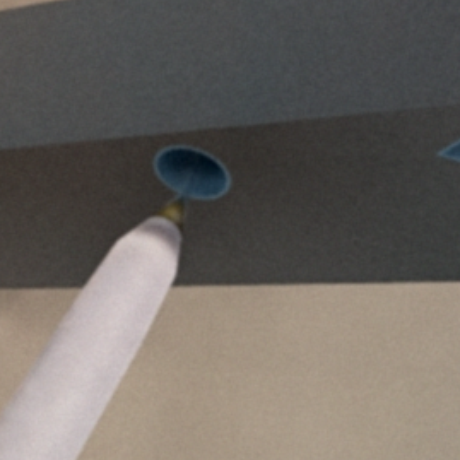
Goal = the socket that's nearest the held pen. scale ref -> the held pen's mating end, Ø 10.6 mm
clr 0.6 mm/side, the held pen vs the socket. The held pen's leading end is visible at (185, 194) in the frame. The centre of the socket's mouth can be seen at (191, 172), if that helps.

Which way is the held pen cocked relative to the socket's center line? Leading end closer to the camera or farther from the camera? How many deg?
11° farther

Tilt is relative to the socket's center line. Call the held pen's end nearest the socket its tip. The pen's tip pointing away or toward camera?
away

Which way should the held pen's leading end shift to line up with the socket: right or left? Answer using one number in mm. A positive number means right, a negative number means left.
0

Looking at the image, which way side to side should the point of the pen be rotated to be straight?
Left
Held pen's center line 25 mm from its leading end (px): (122, 298)
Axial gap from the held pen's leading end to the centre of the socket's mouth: 8 mm

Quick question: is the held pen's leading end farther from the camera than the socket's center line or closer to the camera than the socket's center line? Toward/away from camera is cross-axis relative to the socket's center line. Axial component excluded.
Closer

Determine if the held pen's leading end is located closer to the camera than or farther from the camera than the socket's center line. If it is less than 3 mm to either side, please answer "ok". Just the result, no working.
Closer
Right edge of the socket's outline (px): (225, 186)
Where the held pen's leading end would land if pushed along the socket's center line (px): (199, 158)
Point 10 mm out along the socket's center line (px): (172, 220)
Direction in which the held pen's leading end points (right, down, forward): [0.42, -0.50, 0.76]
